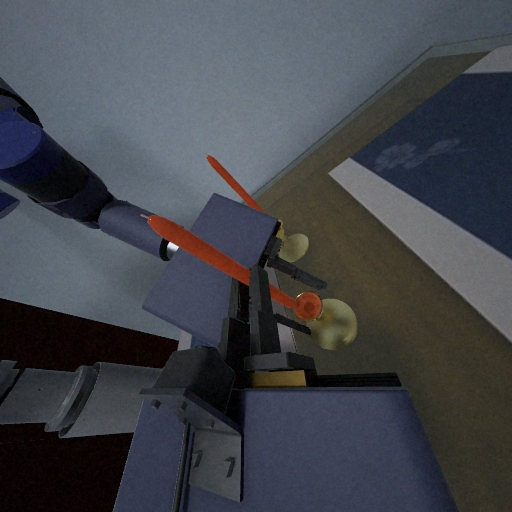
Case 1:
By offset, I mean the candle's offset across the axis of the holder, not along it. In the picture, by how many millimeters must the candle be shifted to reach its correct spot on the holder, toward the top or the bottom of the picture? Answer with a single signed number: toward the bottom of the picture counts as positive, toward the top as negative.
-8.1 mm
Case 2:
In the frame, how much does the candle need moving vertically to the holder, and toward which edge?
8.1 mm, toward the top edge
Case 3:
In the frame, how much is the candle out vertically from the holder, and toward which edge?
8.1 mm, toward the bottom edge
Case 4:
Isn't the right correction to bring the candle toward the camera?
Yes
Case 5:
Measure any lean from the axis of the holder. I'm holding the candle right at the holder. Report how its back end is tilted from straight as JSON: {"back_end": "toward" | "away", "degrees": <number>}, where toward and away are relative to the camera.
{"back_end": "toward", "degrees": 8}
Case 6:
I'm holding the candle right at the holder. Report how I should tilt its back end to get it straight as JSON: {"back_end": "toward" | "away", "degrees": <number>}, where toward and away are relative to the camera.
{"back_end": "away", "degrees": 8}
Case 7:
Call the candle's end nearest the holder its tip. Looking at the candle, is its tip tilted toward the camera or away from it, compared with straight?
away
